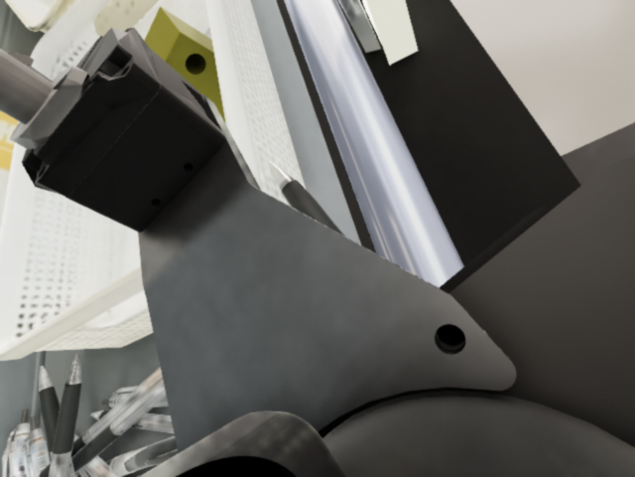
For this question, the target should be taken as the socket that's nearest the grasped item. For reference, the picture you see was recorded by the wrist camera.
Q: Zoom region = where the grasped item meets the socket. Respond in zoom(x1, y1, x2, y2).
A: zoom(150, 0, 400, 250)
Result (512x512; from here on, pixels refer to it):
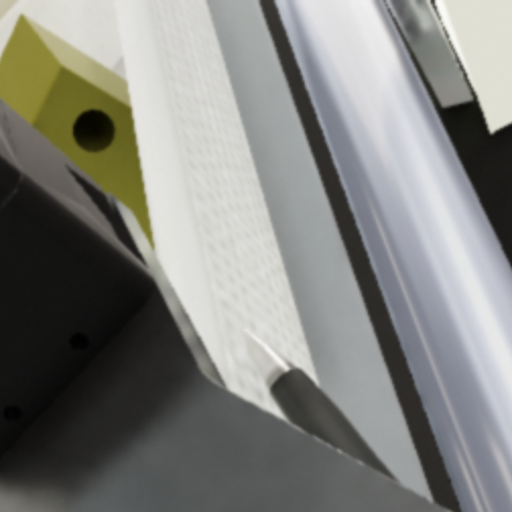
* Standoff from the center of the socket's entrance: 94 mm

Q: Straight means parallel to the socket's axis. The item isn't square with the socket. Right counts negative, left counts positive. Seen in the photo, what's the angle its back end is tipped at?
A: -7.0°

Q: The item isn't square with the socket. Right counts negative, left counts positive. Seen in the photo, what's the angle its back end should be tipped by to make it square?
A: 7.0°

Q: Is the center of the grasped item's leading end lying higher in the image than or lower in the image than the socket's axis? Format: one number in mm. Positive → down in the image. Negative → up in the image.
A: 2
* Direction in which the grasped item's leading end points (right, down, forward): [-0.59, -0.74, 0.32]
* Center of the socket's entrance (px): (94, 131)
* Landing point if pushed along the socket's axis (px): (100, 139)
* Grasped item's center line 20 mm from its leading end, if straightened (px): (287, 388)
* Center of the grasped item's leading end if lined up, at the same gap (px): (238, 324)
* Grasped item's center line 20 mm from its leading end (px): (297, 397)

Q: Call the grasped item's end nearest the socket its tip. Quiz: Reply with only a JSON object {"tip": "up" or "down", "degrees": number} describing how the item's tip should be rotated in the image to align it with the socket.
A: {"tip": "down", "degrees": 11.7}

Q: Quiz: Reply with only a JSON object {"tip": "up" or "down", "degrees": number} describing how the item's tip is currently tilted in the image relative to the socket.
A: {"tip": "up", "degrees": 11.7}
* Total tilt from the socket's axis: 13.7°
